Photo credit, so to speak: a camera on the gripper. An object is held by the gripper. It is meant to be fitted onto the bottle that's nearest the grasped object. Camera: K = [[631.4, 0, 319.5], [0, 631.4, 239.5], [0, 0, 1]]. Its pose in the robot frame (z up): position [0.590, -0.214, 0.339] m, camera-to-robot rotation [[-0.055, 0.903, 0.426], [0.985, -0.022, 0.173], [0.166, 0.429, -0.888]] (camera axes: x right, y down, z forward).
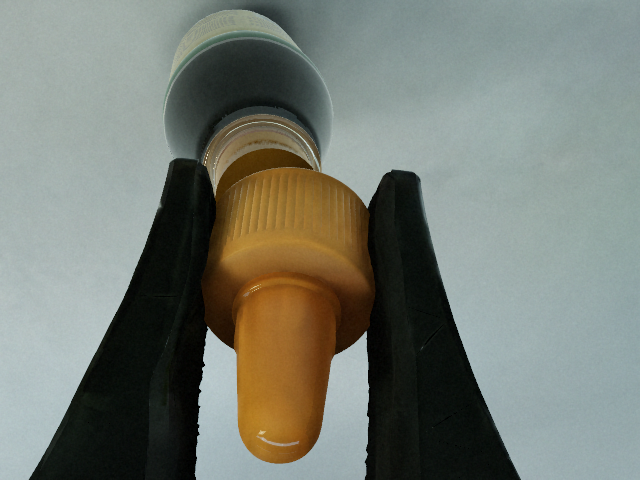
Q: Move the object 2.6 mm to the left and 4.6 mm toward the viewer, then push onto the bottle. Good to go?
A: No. That move goes the wrong way. Tilt the object's tail end 12° to the right and 12° toward the viewer, pivoting on its leading end. Move the object 2.6 mm to the left and 4.6 mm away from the viewer. Then guide it straight on.

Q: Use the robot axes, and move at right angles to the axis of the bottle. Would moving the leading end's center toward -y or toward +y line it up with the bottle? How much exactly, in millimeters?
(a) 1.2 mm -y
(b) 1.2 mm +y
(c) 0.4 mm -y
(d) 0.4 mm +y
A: a

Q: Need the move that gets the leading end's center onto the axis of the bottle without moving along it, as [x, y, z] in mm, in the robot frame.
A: [5.1, -1.2, 0.0]

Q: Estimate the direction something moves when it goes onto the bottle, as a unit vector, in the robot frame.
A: [0.00, 0.00, -1.00]
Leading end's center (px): (291, 234)
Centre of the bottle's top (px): (269, 200)
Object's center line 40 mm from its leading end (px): (280, 414)
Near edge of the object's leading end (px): (269, 167)
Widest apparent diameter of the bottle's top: 108 px
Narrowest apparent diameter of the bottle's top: 99 px
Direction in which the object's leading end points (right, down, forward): [0.01, -0.64, 0.77]
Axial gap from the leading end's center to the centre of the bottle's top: 30.2 mm
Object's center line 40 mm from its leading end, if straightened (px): (329, 361)
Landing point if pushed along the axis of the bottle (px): (275, 179)
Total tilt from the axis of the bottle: 17°
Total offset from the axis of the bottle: 5.3 mm
